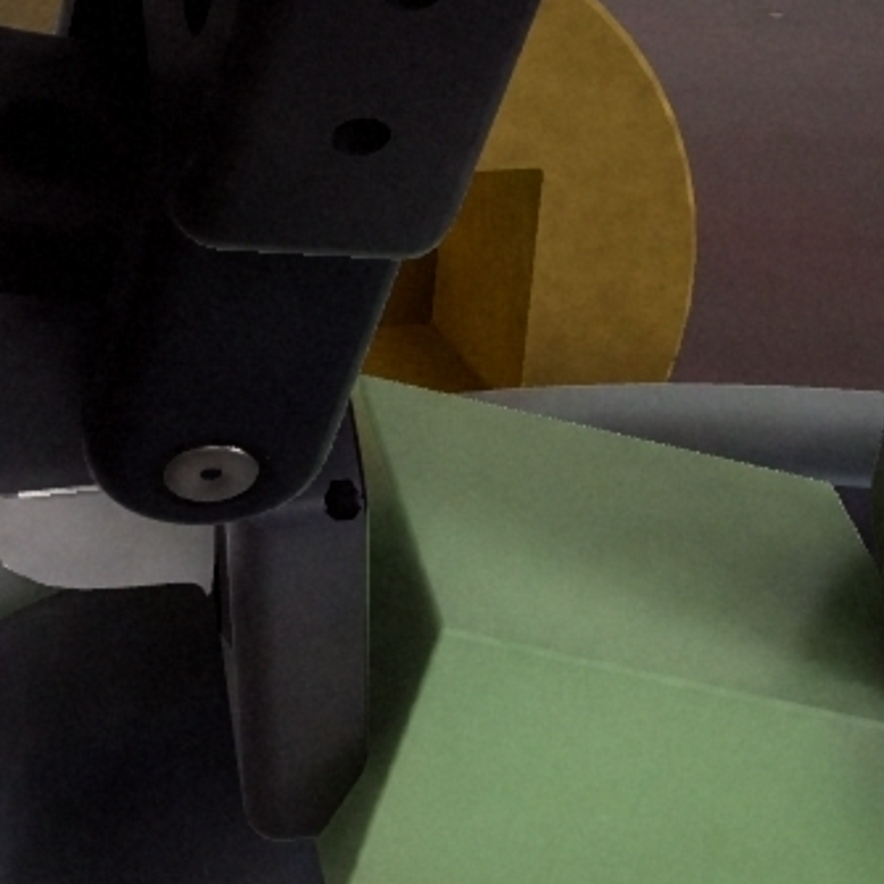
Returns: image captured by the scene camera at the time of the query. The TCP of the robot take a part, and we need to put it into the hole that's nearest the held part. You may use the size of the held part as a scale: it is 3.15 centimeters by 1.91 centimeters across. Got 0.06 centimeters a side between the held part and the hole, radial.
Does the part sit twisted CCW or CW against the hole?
It sits twisted 13.1° CW.
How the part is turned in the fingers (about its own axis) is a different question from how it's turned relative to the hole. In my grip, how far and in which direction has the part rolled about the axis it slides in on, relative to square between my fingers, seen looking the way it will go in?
20.4° clockwise
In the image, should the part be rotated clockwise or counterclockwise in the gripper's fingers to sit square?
counterclockwise
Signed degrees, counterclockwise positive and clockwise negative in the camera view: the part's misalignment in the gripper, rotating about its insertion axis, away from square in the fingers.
-20.4°
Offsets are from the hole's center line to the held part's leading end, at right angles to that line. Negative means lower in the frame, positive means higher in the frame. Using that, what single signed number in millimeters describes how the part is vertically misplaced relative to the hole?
+3 mm
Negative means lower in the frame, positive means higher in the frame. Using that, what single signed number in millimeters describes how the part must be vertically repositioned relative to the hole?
-3 mm
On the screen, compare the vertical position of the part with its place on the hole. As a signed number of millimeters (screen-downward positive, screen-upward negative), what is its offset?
-3 mm
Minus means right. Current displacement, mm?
1 mm
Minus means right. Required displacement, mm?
-1 mm
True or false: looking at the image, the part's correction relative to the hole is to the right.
True
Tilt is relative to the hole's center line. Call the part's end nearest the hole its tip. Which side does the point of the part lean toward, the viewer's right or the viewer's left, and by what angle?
The viewer's right, 10.9°
